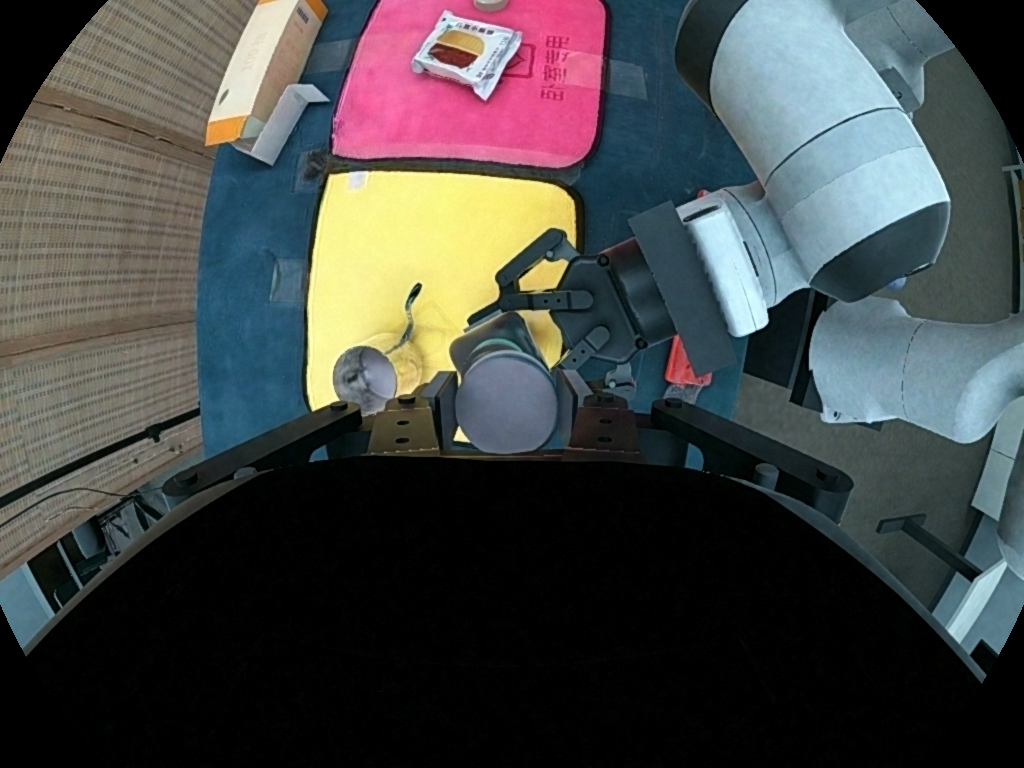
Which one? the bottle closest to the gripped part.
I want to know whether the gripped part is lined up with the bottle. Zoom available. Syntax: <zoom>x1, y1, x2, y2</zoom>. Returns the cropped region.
<zoom>430, 320, 590, 480</zoom>
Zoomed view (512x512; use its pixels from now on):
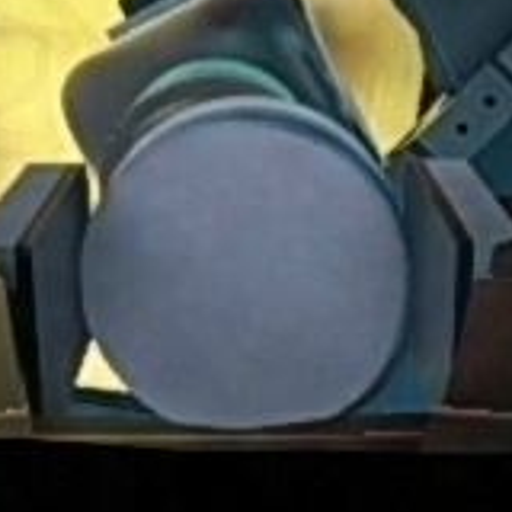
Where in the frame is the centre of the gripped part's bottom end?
[248, 246]
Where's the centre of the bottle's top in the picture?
[203, 214]
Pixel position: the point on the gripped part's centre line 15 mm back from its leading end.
[247, 273]
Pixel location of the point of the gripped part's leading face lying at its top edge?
[248, 94]
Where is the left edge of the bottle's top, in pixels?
[100, 214]
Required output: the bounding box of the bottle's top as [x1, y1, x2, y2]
[100, 111, 307, 314]
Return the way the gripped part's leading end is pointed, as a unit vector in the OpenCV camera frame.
[0.00, -0.18, 0.98]
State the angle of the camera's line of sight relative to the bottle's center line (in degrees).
12.8
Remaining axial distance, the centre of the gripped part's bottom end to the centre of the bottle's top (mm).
Unclear from nearly end-on: roughly 18 to 38 mm. A side view would settle it.
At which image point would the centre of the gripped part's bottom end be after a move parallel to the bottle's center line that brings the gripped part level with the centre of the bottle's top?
[252, 202]
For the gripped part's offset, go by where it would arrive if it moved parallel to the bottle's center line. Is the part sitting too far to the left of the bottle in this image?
No
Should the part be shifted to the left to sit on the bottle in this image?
Yes
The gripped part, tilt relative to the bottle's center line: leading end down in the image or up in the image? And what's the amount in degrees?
1.5 degrees down
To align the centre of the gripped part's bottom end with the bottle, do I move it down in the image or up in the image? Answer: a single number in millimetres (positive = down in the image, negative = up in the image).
2
